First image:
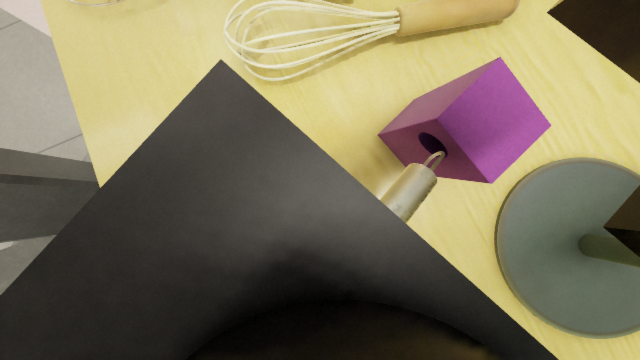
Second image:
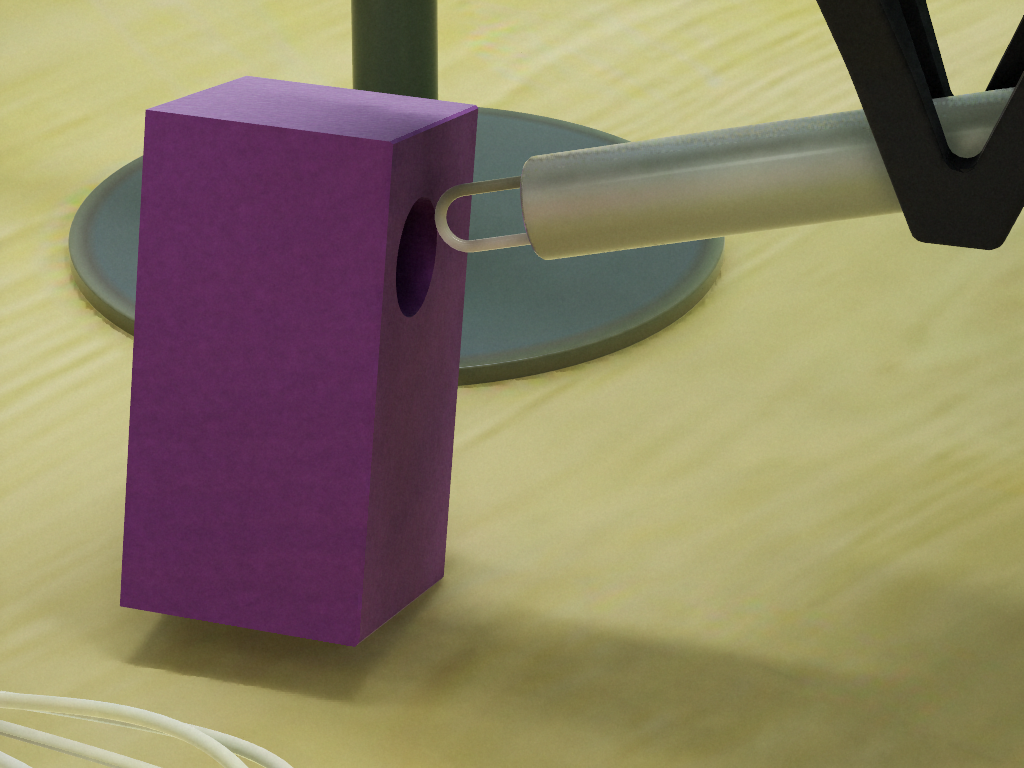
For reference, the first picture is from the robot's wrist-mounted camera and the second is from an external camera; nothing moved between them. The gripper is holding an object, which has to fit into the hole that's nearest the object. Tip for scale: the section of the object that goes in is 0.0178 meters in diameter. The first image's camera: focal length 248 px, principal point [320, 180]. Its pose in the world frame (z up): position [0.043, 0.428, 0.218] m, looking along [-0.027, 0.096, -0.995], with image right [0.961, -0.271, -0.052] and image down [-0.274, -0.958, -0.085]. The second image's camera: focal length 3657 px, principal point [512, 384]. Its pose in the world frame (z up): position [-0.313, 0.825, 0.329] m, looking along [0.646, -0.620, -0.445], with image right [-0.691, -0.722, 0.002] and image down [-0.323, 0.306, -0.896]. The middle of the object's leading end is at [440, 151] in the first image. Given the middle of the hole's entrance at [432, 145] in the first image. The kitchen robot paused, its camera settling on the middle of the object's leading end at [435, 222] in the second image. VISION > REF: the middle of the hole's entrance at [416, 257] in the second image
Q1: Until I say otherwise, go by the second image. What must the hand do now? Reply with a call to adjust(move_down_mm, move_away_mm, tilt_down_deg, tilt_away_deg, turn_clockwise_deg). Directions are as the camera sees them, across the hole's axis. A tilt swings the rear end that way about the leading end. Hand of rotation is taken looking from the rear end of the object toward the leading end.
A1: adjust(6.3, -2.7, 15, 3, 0)
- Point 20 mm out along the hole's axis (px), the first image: [408, 168]
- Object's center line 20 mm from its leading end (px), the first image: [420, 176]
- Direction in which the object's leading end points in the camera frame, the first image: [0.66, -0.70, 0.28]
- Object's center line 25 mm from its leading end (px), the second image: [573, 203]
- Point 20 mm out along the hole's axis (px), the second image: [528, 272]
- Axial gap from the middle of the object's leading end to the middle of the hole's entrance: 1.6 mm
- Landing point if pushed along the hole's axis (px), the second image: [426, 221]
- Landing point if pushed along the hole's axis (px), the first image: [442, 150]

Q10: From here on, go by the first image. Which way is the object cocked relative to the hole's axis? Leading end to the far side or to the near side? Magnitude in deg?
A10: 14° to the far side

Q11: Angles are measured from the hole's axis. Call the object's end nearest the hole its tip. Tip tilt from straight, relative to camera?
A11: 14° away from the camera.

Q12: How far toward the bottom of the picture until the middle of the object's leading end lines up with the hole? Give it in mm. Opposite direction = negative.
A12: -5.7

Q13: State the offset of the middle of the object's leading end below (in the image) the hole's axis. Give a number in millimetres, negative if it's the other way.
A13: 5.7
